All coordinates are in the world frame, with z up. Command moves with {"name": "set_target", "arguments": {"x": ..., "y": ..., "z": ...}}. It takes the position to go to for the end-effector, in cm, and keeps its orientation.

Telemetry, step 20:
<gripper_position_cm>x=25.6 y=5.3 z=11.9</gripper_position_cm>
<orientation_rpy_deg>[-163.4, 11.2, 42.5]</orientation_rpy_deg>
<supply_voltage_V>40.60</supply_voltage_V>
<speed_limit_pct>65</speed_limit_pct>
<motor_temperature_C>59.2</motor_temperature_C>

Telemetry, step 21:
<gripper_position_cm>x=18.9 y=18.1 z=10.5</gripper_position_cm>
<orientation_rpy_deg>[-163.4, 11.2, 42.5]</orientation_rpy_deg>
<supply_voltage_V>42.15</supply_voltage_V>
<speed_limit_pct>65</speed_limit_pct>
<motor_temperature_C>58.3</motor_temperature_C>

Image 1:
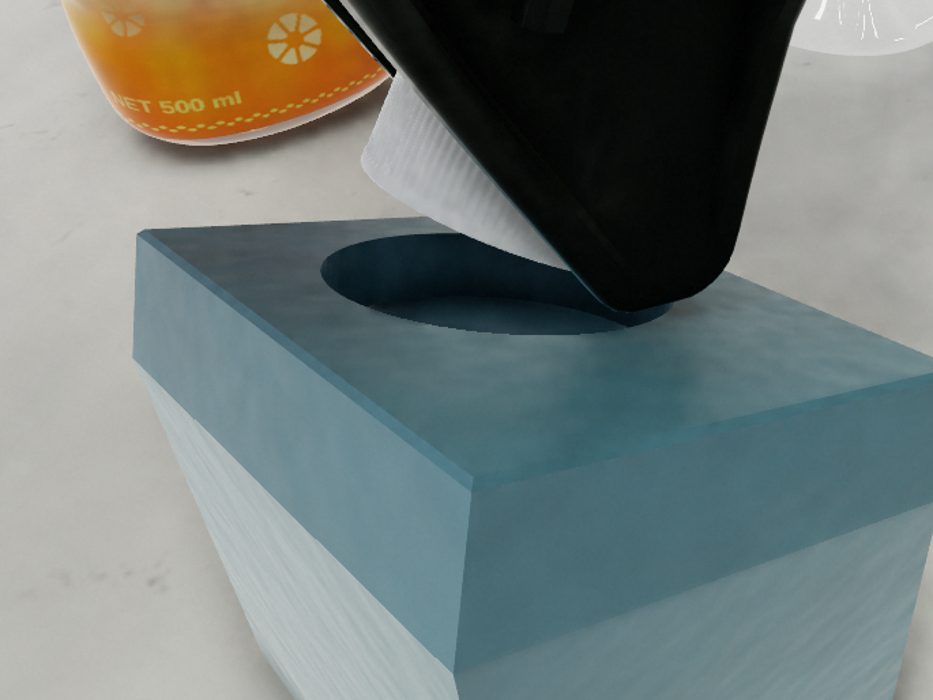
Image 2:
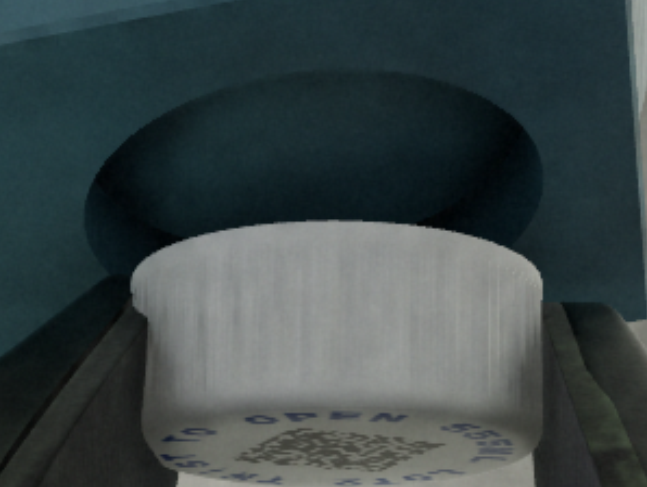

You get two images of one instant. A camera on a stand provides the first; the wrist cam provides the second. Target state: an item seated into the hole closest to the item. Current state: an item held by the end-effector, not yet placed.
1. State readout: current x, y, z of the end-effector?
x=18.9 y=18.1 z=10.5
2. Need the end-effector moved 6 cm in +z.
{"name": "set_target", "arguments": {"x": 18.9, "y": 18.1, "z": 16.5}}
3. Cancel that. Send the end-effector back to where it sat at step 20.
{"name": "set_target", "arguments": {"x": 25.6, "y": 5.3, "z": 11.9}}
